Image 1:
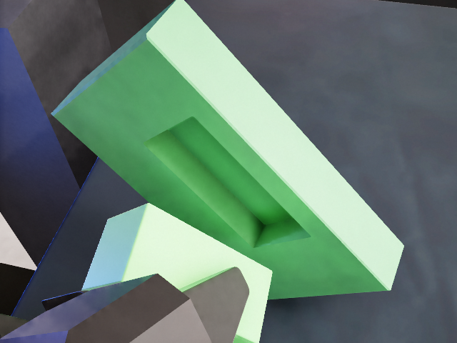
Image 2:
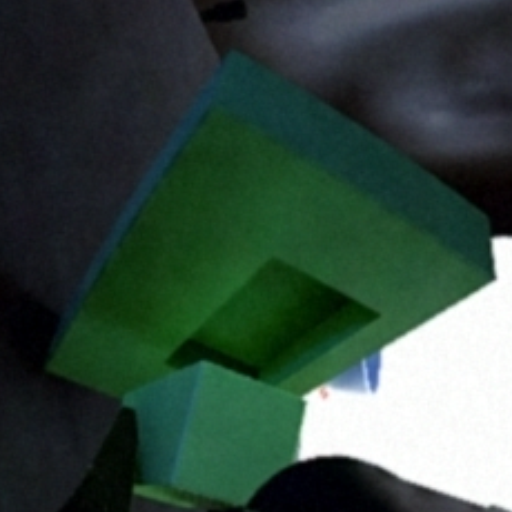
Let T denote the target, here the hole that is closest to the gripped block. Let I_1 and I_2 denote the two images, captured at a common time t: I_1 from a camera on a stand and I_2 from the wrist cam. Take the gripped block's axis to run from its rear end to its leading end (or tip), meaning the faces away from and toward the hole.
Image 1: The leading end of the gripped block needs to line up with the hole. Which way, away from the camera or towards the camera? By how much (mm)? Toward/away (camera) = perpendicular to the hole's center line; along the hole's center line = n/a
Towards, 13 mm
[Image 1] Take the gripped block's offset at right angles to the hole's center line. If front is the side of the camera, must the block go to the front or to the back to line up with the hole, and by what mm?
To the front, 13 mm.
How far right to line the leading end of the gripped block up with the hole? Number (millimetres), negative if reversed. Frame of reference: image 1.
1
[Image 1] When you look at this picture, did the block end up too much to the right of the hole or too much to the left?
left
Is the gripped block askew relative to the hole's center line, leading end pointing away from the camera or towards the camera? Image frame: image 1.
Towards
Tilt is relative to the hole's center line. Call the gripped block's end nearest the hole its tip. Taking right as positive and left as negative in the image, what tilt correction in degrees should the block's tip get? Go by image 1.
14°
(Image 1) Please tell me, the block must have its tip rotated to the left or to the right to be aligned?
To the right.
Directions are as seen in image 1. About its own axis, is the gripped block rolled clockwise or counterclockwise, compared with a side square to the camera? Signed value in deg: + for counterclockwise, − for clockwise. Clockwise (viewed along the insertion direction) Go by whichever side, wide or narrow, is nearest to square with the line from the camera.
-32
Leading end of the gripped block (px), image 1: [192, 245]
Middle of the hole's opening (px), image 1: [226, 189]
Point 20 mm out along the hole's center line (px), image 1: [202, 230]
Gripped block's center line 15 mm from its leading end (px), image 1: [181, 282]
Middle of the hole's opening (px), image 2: [261, 340]
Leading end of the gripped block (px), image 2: [204, 395]
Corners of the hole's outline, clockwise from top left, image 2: [163, 363], [272, 256], [382, 315], [253, 400]
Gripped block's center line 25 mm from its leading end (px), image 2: [181, 485]
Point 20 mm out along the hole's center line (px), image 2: [251, 401]
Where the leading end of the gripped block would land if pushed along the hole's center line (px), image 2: [217, 332]
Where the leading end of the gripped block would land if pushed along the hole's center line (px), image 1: [216, 203]
